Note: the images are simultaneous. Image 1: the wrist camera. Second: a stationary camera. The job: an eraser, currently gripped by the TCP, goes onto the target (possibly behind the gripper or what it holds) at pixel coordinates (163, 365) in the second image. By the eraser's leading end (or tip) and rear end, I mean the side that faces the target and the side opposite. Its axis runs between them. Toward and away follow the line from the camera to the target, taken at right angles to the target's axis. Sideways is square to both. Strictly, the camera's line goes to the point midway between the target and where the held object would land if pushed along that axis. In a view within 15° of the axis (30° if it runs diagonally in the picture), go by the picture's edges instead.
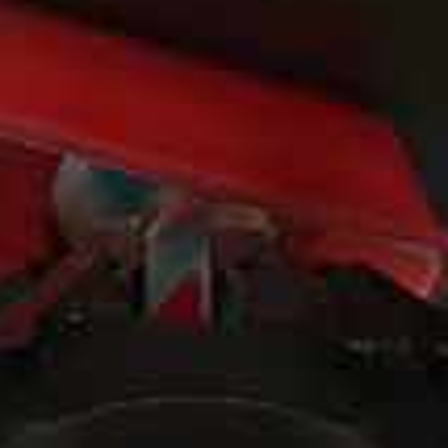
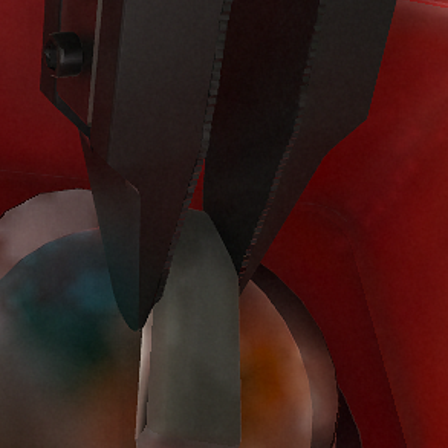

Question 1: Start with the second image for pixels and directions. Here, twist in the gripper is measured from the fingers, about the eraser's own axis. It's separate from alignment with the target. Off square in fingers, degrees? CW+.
+27.1°
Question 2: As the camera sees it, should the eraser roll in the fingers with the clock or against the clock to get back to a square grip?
against the clock
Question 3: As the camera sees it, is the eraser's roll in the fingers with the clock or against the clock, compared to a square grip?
with the clock
